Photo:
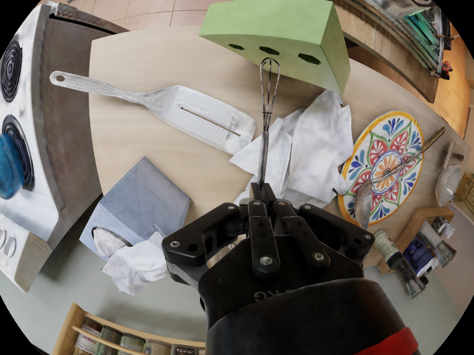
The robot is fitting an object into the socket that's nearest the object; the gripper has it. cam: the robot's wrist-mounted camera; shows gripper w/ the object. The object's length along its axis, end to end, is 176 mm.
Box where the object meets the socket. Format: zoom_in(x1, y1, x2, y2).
zoom_in(210, 10, 330, 130)
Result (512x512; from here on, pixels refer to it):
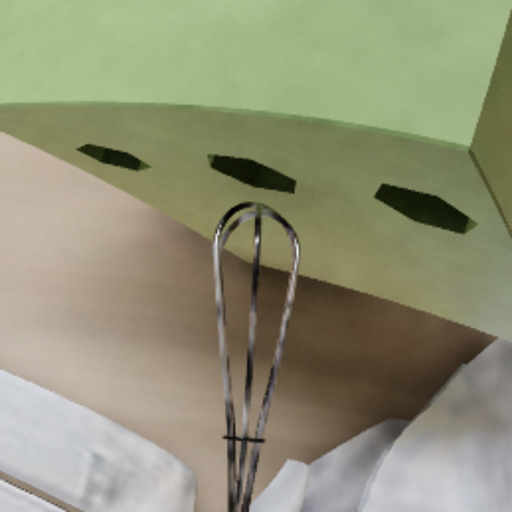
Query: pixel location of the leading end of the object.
(259, 202)
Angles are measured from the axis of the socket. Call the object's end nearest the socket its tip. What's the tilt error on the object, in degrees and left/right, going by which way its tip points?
14° left
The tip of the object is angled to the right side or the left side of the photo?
It is angled to the left side.
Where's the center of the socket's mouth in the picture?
(252, 173)
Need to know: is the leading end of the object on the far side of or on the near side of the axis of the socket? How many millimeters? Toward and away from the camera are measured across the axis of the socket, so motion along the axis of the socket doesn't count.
far side, 1.7 mm
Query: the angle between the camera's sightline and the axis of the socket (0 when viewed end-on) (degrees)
75 degrees
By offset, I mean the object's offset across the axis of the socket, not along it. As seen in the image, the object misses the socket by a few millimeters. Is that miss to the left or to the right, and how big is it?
To the right, 3.1 mm
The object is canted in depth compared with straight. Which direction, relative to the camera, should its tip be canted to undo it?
Toward the camera
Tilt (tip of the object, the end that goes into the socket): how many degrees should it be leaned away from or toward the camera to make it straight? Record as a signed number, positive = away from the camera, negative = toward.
-4°
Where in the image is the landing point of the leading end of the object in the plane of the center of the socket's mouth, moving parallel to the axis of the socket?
(266, 181)
